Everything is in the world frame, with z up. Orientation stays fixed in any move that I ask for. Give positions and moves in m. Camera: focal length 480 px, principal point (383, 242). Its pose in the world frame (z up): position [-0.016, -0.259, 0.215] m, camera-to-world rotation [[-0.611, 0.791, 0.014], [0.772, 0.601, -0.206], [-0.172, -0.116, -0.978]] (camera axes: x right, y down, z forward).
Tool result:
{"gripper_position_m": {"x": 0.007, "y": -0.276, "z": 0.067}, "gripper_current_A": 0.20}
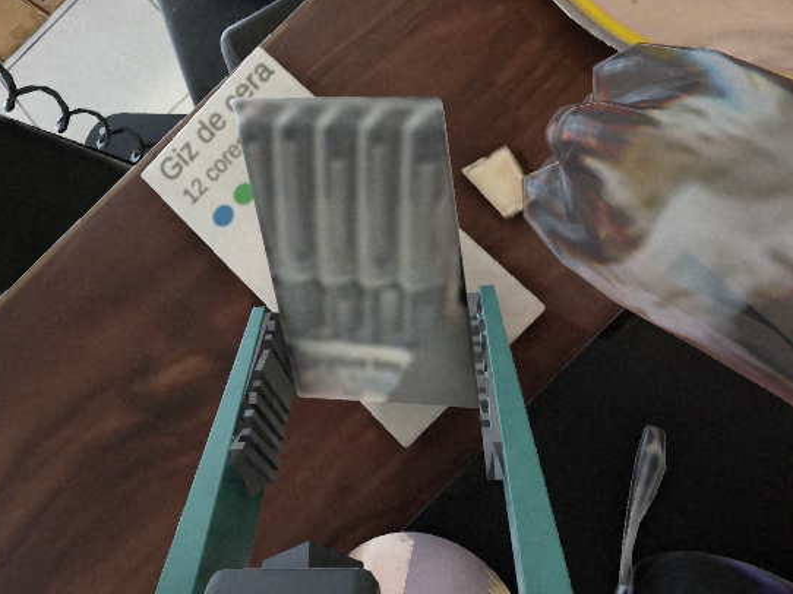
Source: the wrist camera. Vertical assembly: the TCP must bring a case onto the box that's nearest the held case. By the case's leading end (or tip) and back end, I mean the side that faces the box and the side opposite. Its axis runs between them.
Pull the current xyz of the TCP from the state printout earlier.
{"x": 0.007, "y": -0.276, "z": 0.067}

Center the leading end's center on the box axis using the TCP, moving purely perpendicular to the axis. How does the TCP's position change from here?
{"x": 0.009, "y": -0.032, "z": 0.000}

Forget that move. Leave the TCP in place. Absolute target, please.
{"x": 0.007, "y": -0.276, "z": 0.067}
